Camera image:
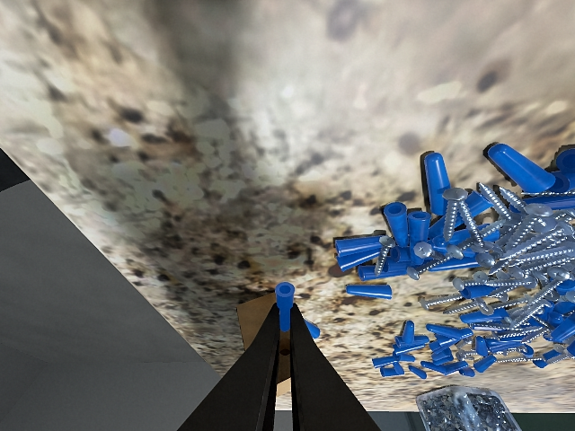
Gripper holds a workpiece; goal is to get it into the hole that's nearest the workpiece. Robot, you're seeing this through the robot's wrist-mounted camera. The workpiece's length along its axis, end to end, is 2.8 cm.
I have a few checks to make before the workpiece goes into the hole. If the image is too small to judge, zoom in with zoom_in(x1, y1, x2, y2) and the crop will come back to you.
zoom_in(240, 280, 340, 380)
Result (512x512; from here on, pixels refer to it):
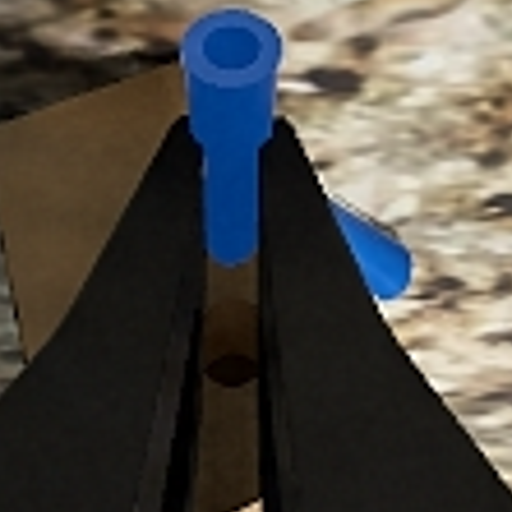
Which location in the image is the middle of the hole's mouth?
(233, 341)
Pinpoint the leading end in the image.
(231, 246)
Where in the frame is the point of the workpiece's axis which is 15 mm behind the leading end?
(231, 145)
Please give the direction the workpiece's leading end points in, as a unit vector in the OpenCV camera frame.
[-0.01, 0.90, 0.43]
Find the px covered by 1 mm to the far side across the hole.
10.2
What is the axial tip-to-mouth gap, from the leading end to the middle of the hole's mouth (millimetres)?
16.7
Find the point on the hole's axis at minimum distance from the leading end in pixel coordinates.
(233, 278)
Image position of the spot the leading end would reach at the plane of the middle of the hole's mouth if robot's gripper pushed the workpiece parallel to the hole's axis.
(231, 311)
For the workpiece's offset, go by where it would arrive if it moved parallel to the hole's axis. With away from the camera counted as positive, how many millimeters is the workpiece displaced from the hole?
3.0 mm
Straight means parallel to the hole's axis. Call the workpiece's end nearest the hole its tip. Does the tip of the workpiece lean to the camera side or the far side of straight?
It leans to the camera side, by 12°.
